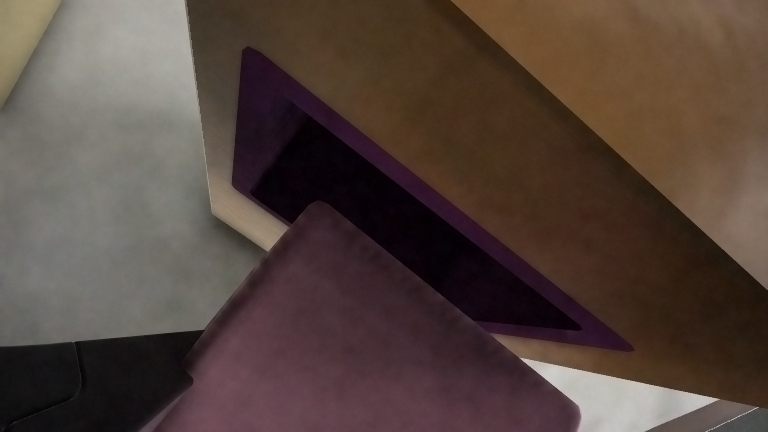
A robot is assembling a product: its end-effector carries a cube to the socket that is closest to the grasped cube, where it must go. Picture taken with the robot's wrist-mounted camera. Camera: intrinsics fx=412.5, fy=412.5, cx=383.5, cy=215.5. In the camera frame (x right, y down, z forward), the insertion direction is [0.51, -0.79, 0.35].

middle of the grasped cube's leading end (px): (386,318)
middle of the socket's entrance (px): (376,245)
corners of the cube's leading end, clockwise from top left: (321,192), (588,408), (419,381), (259,262)
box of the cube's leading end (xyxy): [259, 192, 588, 408]
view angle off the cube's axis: 74°
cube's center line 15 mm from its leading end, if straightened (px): (352,378)
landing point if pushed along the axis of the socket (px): (410,278)
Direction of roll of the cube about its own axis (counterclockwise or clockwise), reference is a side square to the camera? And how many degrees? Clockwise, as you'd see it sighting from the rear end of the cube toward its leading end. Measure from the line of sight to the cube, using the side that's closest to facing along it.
19° clockwise
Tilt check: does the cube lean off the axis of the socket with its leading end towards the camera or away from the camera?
away
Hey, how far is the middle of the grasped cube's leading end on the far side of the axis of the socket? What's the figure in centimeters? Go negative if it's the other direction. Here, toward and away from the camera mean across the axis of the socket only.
0.9
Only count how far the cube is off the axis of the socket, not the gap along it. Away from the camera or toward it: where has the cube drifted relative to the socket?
Away from it
